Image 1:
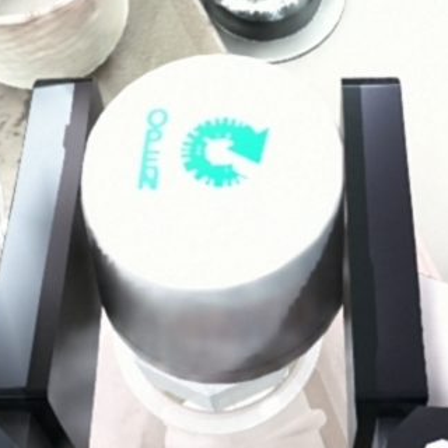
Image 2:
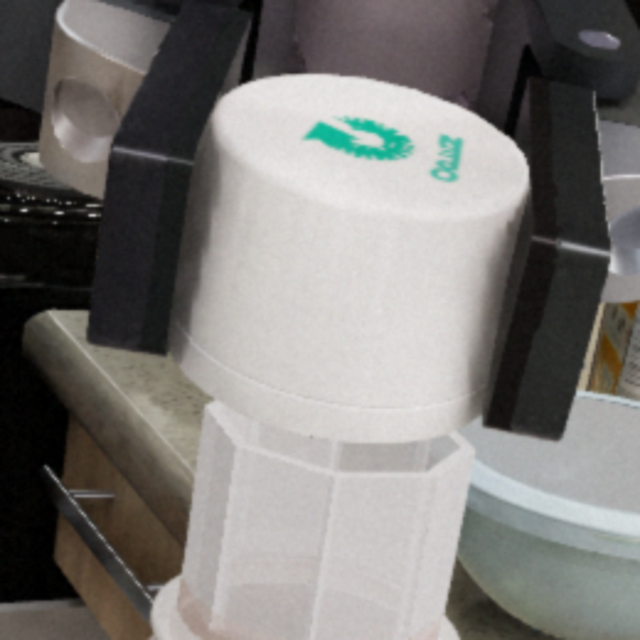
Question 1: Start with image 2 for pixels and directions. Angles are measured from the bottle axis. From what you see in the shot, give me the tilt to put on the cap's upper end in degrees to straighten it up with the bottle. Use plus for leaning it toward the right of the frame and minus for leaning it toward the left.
-2°
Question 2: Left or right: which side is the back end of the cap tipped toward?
Right
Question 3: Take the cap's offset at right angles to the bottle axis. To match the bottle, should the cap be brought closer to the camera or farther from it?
Farther
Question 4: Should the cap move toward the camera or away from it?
away
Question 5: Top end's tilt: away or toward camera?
toward
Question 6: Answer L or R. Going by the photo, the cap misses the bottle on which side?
L
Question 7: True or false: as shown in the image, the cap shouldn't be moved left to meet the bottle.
True
